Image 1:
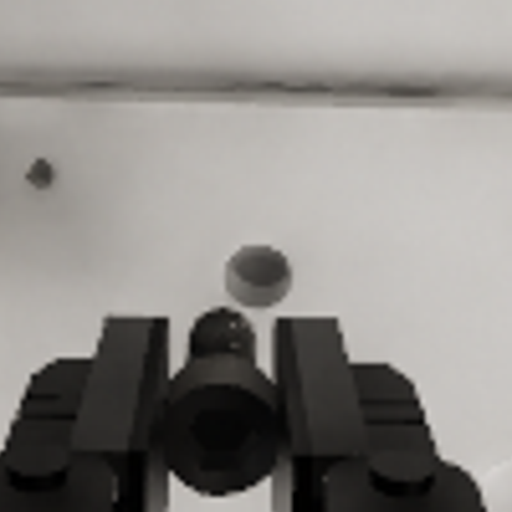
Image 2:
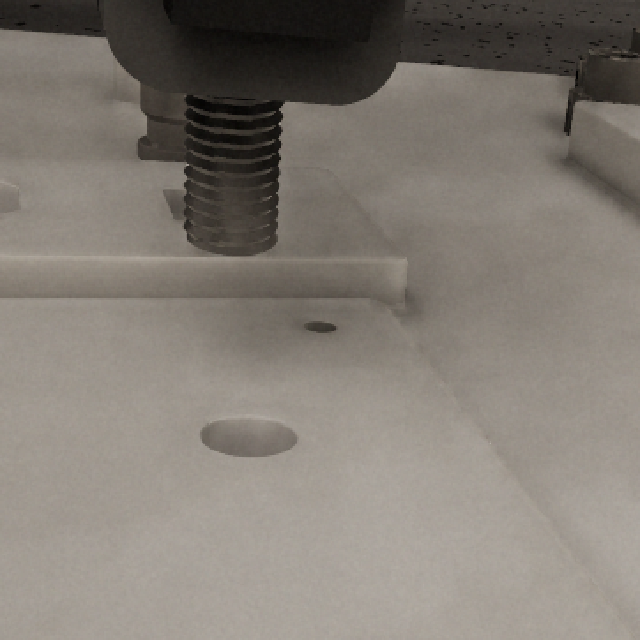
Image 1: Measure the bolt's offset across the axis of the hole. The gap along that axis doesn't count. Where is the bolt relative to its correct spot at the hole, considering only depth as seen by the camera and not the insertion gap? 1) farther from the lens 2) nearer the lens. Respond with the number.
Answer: 1

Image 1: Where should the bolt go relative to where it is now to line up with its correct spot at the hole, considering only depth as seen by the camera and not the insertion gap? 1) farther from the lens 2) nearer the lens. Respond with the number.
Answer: 2

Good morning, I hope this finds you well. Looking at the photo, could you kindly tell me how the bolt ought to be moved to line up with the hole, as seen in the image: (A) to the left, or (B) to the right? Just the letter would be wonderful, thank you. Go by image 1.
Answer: B

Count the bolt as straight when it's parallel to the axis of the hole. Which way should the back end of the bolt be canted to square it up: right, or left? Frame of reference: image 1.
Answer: It should be canted left.

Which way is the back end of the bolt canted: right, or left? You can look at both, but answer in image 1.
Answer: It's canted right.
